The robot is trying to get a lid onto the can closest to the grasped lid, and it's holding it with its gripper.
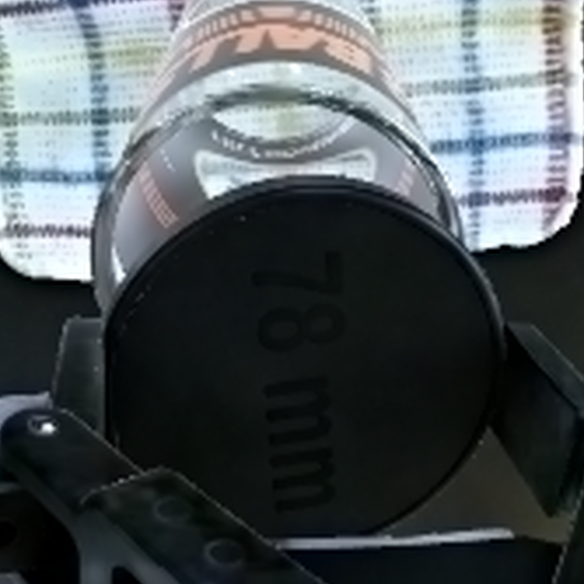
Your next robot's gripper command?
Swing the lid's tail end 9° left and 9° away from the camera, pivoting on its leading end. Shift the lid 4 mm left and 17 mm towards the camera. Then push it straight on.

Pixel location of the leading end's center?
(300,371)

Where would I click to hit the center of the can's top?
(277,270)

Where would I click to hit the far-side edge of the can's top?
(281,419)

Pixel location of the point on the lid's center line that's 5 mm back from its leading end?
(304,383)

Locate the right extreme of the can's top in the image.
(467,262)

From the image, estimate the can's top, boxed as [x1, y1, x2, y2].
[88, 85, 466, 419]

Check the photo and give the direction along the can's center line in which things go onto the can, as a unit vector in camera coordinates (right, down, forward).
[0.12, -0.42, 0.90]

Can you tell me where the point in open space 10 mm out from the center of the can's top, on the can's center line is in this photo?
(277,297)

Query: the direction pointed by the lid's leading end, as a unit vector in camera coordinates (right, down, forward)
[-0.01, -0.26, 0.96]

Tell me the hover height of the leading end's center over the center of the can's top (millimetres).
11 mm

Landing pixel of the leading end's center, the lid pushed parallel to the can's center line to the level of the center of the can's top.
(299,340)

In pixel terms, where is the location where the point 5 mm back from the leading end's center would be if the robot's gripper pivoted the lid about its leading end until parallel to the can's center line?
(300,386)

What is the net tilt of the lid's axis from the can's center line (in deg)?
13°
